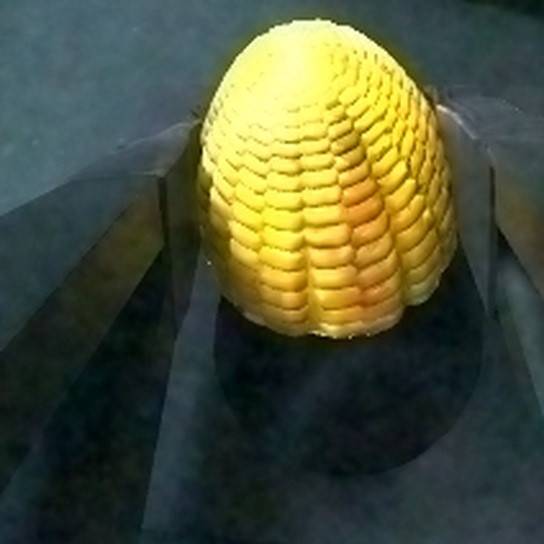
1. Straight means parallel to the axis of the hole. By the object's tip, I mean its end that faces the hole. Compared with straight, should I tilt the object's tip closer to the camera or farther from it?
Closer to the camera.

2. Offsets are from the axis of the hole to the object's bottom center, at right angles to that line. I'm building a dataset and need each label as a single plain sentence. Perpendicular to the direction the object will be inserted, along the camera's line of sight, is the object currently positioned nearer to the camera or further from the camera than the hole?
It is positioned further from the camera.

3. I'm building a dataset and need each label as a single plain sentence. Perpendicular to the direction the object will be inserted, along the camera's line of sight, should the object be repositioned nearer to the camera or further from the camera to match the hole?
It should be repositioned nearer to the camera.

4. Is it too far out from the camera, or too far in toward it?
Too far out from the camera, 9 mm.
